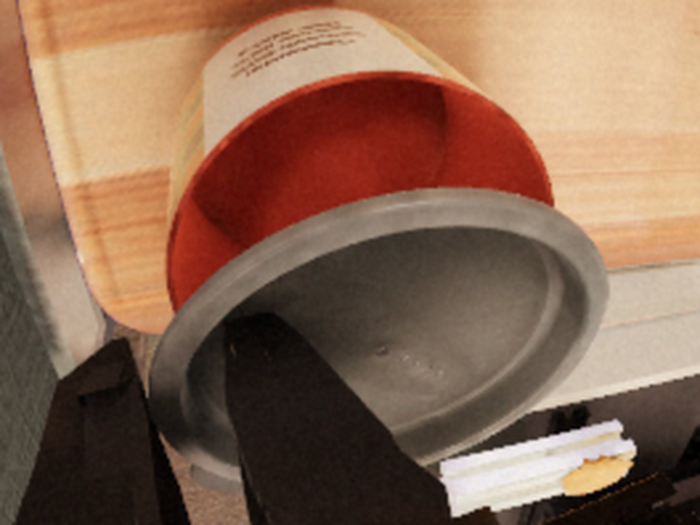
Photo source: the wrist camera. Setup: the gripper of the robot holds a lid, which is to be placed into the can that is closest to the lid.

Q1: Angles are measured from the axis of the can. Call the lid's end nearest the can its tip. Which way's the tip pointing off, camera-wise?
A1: Toward the camera.
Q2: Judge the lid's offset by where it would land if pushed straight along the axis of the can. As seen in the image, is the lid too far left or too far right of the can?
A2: Too far left
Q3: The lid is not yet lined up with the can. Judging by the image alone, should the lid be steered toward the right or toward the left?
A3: Toward the right
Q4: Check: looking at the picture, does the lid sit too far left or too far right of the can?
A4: Too far left
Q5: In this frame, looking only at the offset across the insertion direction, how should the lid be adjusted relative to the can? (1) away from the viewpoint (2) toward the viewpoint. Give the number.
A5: 2
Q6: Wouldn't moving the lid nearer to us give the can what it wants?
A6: Yes
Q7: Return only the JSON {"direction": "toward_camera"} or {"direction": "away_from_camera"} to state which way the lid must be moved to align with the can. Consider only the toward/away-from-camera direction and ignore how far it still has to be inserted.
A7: {"direction": "toward_camera"}
